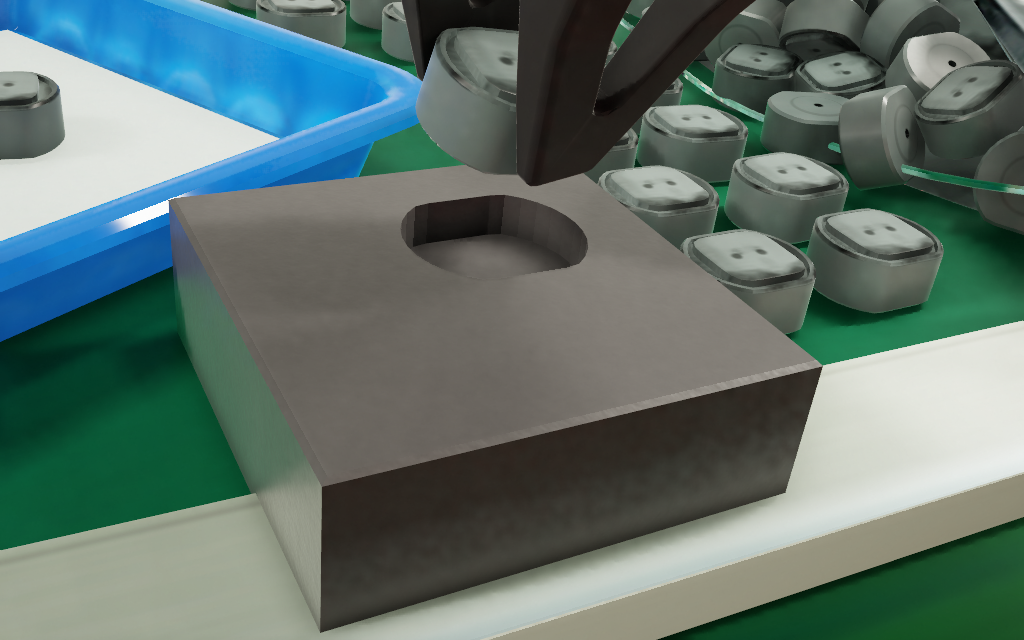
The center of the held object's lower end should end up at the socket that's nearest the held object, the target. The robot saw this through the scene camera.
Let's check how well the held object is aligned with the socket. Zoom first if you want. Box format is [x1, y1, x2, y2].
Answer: [290, 90, 650, 450]
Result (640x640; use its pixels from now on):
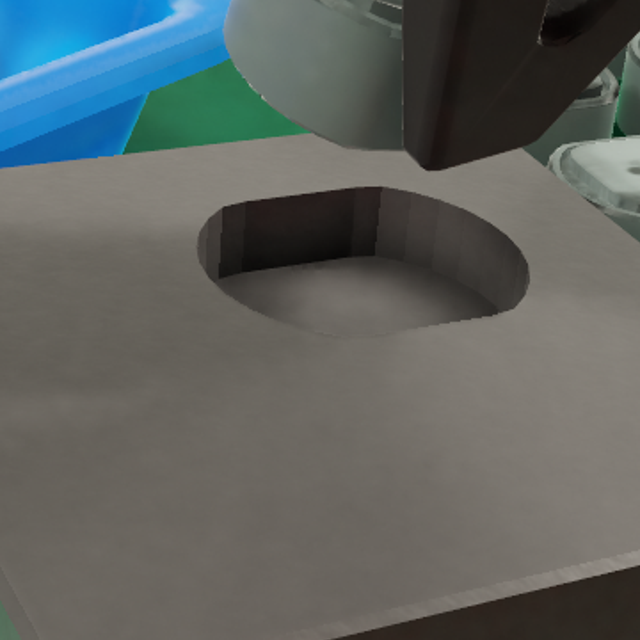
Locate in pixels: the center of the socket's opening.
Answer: (363, 256)
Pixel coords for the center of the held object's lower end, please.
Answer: (365, 80)
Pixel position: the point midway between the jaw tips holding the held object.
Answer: (376, 63)
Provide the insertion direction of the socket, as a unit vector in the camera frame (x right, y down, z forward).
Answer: [-0.10, 0.85, 0.52]
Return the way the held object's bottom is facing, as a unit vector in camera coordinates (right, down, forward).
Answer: [-0.33, 0.72, 0.61]
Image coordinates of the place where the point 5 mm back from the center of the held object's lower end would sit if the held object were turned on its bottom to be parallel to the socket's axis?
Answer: (370, 28)
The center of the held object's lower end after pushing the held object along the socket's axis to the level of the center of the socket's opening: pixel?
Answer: (347, 260)
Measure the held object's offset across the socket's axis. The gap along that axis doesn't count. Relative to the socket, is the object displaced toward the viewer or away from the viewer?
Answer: Toward the viewer
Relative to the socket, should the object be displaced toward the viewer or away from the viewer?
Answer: Away from the viewer
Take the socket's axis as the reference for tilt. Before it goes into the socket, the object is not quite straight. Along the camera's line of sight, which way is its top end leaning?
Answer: Toward the camera
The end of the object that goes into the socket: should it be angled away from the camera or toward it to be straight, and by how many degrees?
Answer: Toward the camera, 8°
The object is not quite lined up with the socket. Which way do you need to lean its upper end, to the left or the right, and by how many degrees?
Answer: To the left, 14°
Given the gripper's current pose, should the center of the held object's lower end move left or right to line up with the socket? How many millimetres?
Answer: right, 1.5 mm
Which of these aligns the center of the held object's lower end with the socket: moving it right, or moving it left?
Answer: right
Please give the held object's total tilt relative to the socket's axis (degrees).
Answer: 16°
